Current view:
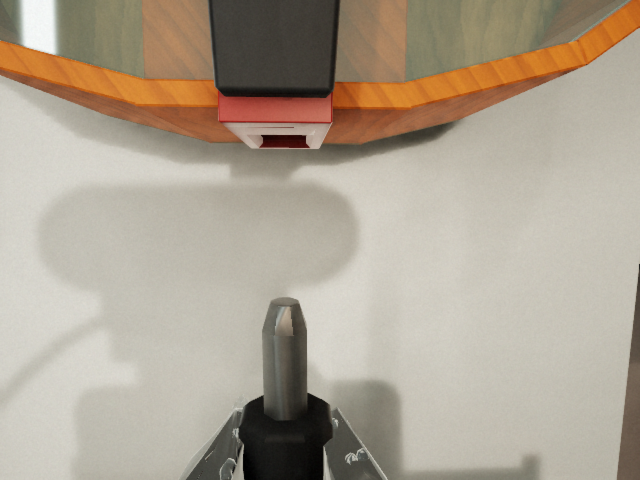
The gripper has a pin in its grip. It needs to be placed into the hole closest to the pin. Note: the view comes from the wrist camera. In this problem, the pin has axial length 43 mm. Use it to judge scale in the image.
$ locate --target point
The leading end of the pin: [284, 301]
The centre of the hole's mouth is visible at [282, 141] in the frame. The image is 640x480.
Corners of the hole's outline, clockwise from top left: [249, 134], [309, 135], [307, 146], [261, 146]
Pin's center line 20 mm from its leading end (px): [286, 403]
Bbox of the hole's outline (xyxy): [249, 134, 309, 146]
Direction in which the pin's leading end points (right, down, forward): [0.00, -0.98, -0.18]
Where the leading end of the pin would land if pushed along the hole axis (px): [282, 135]
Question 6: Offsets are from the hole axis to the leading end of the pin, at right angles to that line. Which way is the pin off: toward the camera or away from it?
Toward the camera, 12.3 mm.
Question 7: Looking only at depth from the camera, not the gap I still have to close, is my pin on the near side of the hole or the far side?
It's on the near side.
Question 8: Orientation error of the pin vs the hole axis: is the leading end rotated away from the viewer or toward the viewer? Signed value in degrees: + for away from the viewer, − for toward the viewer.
-4
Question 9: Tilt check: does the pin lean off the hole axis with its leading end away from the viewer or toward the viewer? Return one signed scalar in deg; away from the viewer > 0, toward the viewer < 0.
-4
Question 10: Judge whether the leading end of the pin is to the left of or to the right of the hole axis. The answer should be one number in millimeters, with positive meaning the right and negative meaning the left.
0.1
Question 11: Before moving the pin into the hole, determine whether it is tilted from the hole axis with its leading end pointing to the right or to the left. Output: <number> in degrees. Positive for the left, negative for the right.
0
